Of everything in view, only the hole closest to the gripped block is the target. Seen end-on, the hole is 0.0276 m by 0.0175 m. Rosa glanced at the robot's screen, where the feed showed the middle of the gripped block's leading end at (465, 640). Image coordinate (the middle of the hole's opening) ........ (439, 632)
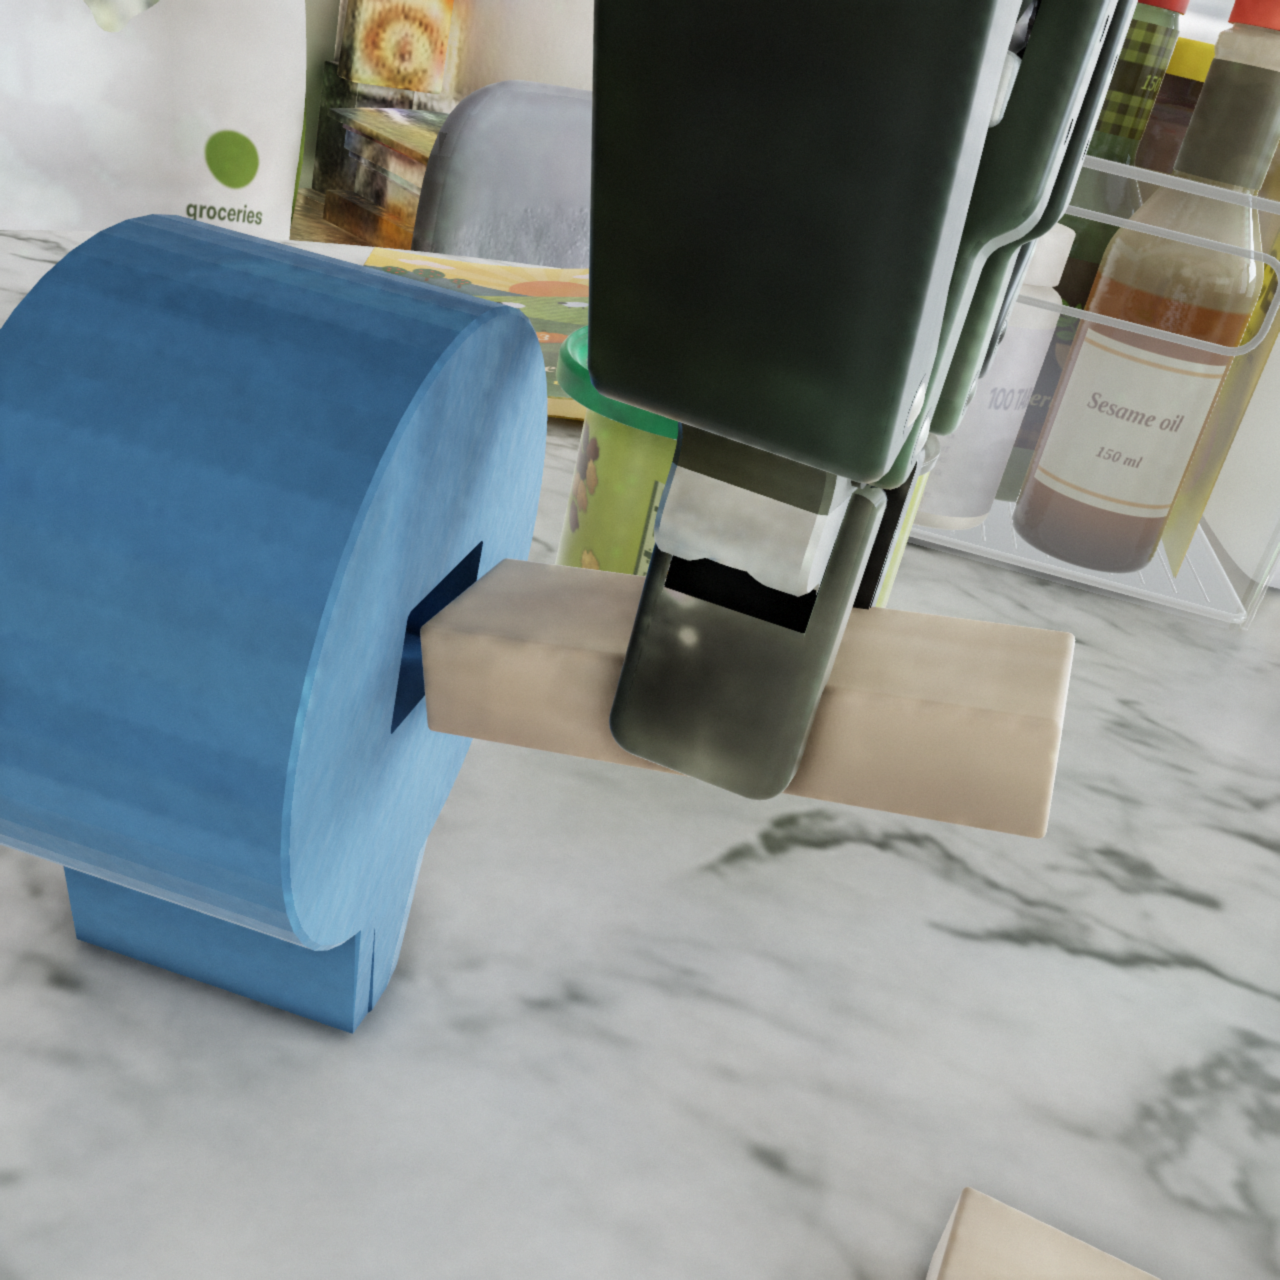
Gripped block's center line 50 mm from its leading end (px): (841, 698)
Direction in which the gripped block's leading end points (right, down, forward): [-0.94, -0.14, 0.31]
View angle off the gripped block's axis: 64.9°
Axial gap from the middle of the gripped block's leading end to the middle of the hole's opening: 4 mm
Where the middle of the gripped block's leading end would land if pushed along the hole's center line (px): (439, 632)
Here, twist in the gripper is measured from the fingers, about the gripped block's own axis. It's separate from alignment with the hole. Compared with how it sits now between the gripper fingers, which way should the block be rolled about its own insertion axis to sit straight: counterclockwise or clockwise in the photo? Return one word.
clockwise
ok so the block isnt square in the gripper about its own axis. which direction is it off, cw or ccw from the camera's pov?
ccw
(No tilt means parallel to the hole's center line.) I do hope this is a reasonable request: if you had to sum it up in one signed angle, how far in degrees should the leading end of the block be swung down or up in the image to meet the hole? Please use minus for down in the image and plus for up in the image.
+7.5°
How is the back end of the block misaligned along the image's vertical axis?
Tilted up
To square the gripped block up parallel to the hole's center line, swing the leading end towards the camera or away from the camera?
Towards
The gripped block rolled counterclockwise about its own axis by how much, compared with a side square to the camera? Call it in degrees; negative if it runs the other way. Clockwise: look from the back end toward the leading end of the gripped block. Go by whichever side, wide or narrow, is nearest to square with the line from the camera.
27.7
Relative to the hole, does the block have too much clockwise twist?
No.
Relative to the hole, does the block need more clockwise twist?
Yes.
